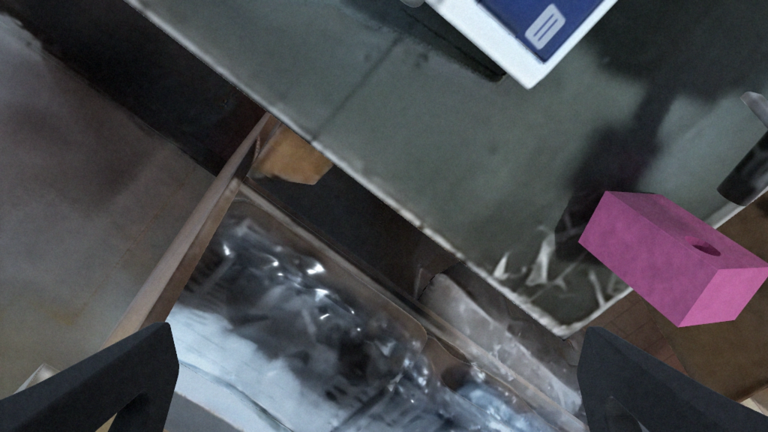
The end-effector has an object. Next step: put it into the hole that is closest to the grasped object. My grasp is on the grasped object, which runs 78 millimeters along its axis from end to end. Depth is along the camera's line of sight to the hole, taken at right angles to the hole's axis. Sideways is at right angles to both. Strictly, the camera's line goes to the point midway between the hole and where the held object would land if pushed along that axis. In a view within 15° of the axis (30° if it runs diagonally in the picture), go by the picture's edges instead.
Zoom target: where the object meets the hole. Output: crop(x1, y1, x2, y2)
crop(598, 110, 768, 280)
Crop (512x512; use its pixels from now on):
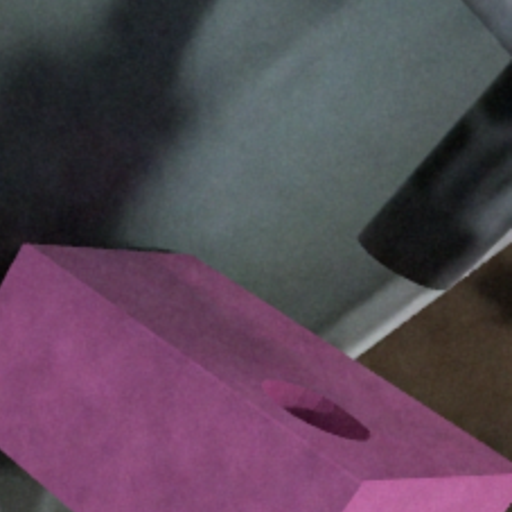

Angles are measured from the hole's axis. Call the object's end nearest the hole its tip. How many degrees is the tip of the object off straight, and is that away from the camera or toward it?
6.2°, away from the camera

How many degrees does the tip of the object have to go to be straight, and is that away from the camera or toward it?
6.2°, toward the camera

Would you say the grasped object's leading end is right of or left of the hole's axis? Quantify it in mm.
left, 1.6 mm

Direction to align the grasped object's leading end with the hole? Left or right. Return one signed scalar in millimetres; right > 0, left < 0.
+1.6

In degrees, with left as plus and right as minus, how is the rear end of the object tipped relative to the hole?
-8.3°
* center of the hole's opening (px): (315, 409)
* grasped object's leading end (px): (402, 261)
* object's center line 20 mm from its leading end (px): (490, 167)
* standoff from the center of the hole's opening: 29.8 mm
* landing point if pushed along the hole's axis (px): (305, 406)
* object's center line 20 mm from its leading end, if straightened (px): (473, 155)
